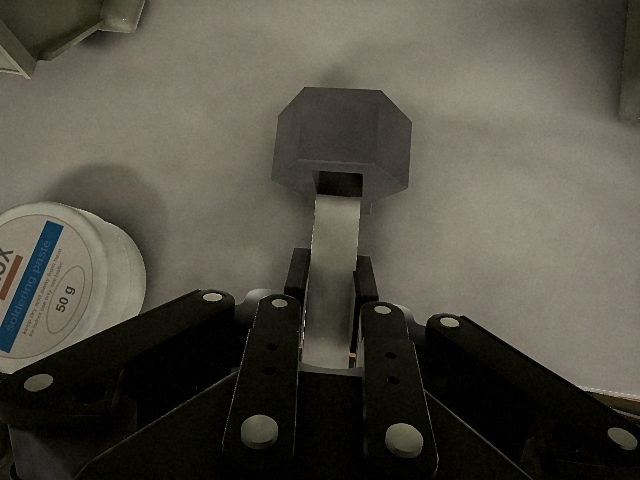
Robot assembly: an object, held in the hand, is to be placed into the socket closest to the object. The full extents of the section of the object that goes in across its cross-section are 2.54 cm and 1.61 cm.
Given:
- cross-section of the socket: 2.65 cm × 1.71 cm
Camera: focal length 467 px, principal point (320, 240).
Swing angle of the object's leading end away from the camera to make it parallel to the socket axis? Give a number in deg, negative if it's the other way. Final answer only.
+1.0
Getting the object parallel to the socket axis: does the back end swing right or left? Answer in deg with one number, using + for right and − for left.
-0.3
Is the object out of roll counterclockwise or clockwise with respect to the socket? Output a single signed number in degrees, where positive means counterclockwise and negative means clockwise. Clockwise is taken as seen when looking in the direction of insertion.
-6.4
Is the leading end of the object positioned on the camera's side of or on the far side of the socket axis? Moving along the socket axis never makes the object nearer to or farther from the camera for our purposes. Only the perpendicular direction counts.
Far side
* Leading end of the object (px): (336, 202)
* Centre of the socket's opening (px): (338, 184)
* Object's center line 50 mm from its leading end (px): (325, 336)
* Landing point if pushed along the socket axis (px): (337, 195)
